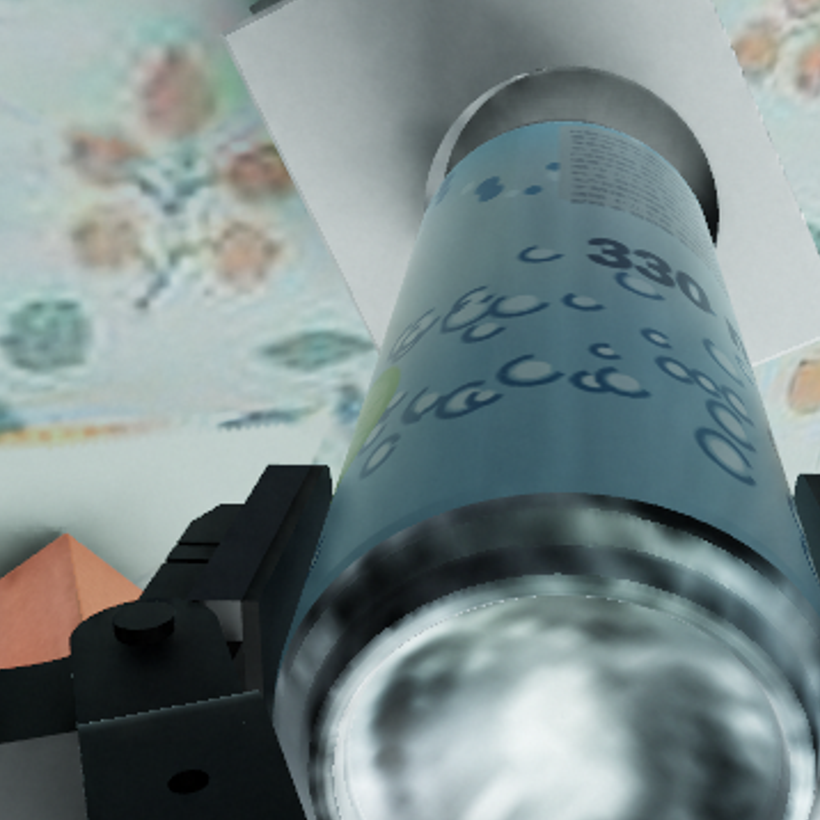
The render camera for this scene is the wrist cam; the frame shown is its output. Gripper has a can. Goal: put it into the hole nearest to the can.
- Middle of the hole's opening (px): (569,218)
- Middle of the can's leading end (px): (564,246)
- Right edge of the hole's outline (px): (719,221)
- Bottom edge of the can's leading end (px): (564,364)
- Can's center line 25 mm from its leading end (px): (563,293)
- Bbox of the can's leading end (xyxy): [433, 118, 693, 363]
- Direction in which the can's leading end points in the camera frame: [0.00, -0.42, 0.91]

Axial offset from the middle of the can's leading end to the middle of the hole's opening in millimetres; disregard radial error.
Unclear when looking along the axis: probably 7 to 34 mm. A look from the side would help.
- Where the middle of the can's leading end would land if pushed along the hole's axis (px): (572,236)
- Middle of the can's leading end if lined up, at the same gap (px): (560,228)

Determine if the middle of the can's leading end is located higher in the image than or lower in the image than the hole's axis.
Lower

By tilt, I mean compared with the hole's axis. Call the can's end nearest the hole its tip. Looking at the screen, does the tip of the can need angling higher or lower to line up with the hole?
Lower

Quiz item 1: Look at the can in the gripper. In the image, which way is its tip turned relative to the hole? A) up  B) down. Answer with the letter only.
A

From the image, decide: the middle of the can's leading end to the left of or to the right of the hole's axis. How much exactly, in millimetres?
0.6 mm right

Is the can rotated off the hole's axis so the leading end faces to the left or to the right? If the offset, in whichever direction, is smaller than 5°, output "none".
Left

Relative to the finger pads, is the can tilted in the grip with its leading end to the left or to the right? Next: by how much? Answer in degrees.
0°
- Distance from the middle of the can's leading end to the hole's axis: 3.6 mm
